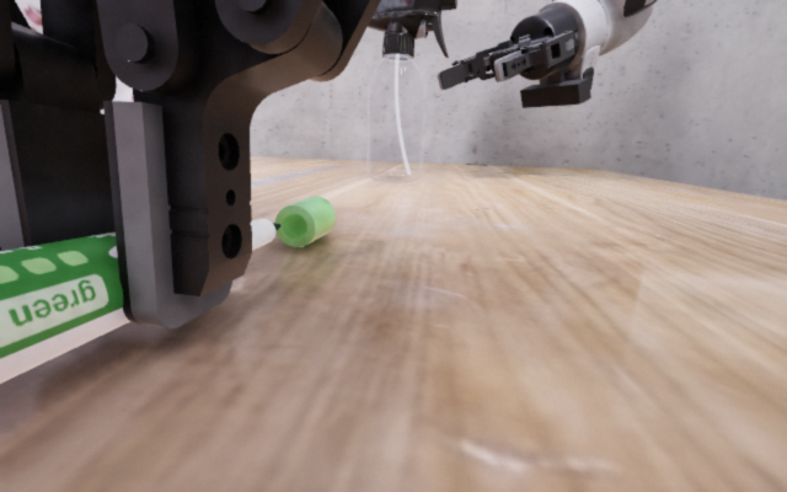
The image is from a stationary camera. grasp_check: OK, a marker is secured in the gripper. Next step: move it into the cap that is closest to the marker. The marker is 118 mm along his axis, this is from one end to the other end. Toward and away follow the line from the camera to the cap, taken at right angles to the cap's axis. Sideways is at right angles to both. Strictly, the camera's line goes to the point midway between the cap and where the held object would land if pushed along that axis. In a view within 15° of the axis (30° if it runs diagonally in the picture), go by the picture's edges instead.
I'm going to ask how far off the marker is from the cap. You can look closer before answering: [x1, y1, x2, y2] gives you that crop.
[230, 150, 360, 280]
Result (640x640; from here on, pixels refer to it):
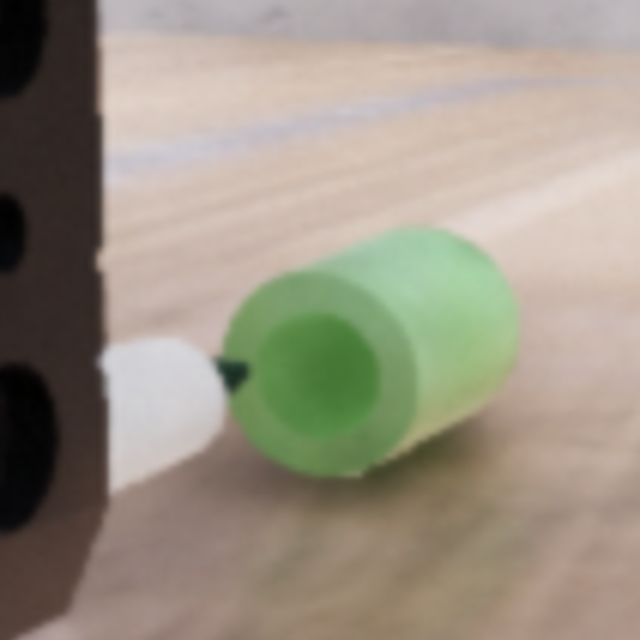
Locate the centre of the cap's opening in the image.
(318, 375)
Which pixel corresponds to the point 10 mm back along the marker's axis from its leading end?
(159, 398)
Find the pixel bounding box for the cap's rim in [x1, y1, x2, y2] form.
[257, 311, 379, 438]
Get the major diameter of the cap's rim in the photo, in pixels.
131
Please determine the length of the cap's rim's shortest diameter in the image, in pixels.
118
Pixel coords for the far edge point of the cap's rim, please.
(263, 399)
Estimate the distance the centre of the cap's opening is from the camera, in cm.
14.8 cm
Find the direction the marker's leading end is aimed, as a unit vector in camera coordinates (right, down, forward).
[0.18, -0.20, 0.96]
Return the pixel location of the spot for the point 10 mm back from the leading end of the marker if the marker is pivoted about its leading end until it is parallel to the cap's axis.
(162, 405)
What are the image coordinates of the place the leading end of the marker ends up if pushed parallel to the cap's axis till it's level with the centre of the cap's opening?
(289, 351)
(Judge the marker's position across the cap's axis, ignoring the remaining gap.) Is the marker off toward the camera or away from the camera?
away from the camera
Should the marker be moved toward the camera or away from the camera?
toward the camera
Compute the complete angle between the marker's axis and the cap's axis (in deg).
3
